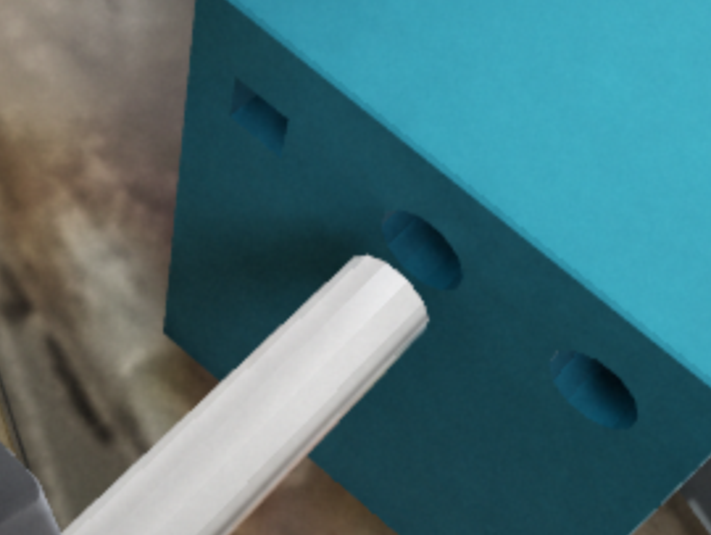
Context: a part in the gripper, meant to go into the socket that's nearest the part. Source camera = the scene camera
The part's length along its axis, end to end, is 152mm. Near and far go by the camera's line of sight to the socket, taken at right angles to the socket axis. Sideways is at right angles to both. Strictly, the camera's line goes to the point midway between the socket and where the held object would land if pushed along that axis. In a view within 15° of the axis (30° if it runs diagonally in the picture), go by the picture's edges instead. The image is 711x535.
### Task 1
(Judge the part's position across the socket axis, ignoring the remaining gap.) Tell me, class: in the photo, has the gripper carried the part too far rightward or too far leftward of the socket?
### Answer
It has carried it too far rightward.
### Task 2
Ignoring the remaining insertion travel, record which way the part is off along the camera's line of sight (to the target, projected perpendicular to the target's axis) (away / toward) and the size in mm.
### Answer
Toward, 3.0 mm
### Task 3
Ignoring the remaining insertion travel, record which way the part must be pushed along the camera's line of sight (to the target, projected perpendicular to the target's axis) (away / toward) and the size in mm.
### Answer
Away, 3.0 mm
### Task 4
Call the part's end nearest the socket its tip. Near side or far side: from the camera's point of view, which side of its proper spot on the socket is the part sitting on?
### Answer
Near side
